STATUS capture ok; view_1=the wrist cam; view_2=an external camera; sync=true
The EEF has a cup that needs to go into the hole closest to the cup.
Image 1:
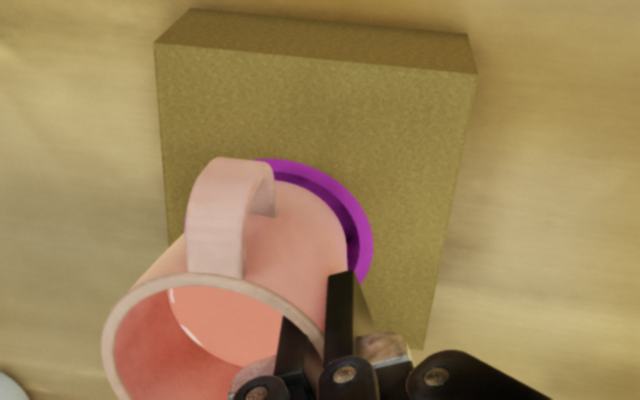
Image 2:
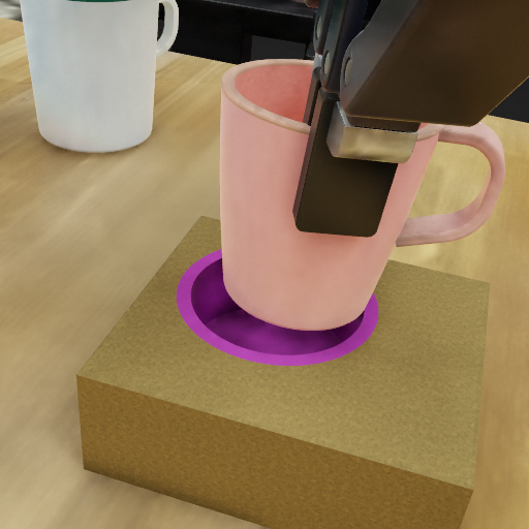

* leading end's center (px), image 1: (278, 240)
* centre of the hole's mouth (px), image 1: (277, 243)
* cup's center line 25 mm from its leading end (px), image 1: (259, 282)
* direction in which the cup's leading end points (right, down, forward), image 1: [0.17, -0.47, 0.86]
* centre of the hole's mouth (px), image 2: (277, 297)
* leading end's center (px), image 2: (294, 289)
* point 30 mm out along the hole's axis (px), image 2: (287, 220)
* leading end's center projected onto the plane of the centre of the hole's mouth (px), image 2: (293, 303)
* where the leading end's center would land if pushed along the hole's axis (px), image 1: (281, 230)
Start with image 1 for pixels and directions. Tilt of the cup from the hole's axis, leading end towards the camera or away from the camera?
away
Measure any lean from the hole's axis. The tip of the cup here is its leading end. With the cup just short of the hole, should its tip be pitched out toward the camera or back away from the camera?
Out toward the camera
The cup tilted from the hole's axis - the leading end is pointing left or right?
right
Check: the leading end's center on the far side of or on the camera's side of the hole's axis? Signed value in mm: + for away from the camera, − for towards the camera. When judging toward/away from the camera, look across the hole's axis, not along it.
-5.6
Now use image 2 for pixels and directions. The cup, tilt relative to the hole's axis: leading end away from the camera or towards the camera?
towards
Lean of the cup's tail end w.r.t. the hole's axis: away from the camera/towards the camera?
away
